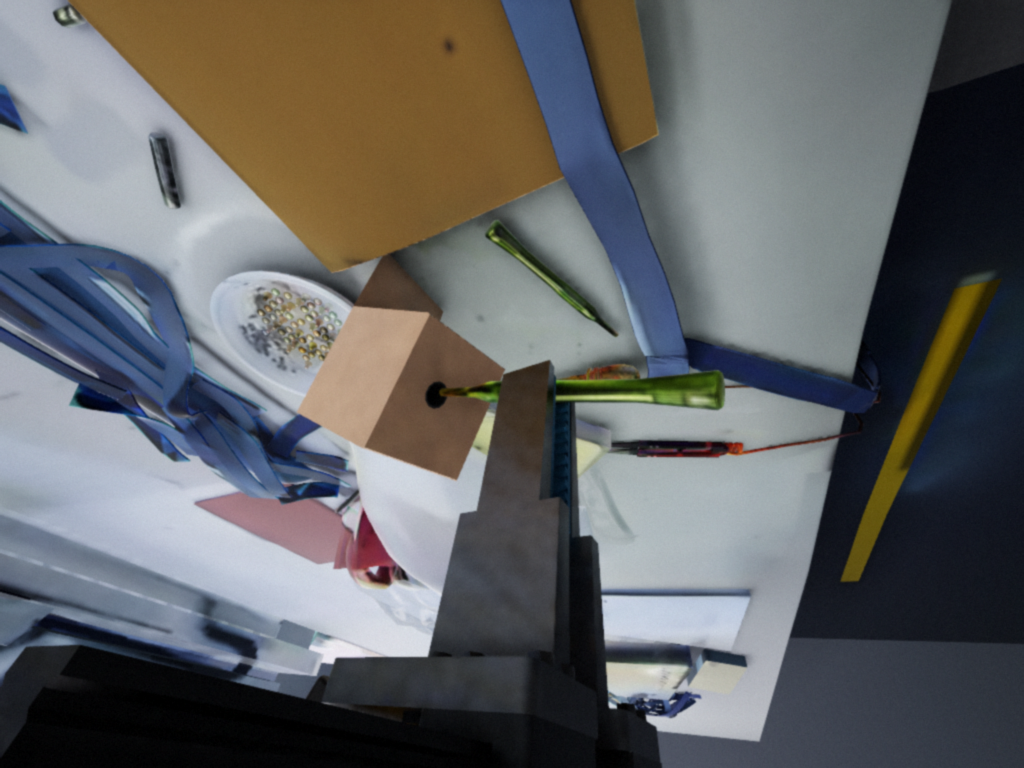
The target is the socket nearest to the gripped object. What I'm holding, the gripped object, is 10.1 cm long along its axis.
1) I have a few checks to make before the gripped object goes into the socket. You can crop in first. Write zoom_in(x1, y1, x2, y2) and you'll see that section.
zoom_in(420, 340, 520, 440)
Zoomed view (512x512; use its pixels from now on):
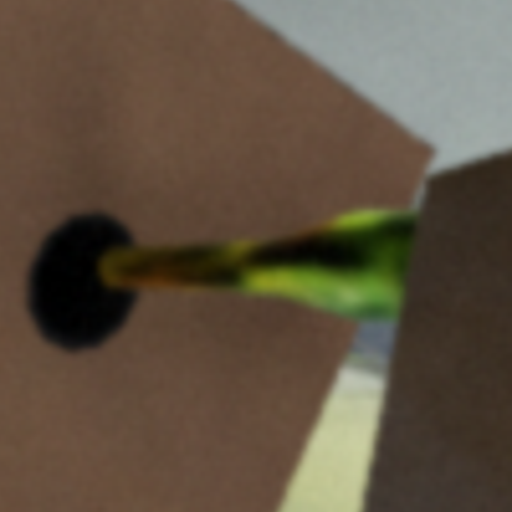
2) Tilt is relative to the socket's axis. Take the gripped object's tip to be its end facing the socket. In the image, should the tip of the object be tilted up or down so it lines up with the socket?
up
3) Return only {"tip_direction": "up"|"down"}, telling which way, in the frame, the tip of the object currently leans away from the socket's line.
{"tip_direction": "down"}
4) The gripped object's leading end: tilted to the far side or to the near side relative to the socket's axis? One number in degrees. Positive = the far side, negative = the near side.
-4.1
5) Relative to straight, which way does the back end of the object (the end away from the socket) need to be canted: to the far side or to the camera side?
Camera side
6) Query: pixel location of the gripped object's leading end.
(113, 268)
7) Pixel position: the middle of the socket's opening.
(85, 281)
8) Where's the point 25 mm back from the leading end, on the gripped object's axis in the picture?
(364, 265)
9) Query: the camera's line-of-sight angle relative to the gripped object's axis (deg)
44.9°
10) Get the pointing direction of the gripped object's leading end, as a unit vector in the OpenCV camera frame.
[-0.81, 0.02, 0.58]
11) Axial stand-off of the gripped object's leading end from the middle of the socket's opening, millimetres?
3 mm
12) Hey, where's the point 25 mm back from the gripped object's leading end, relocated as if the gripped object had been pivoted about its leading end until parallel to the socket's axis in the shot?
(333, 331)
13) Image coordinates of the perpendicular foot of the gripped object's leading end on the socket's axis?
(107, 288)
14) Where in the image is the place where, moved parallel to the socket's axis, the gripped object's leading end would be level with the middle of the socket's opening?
(92, 261)
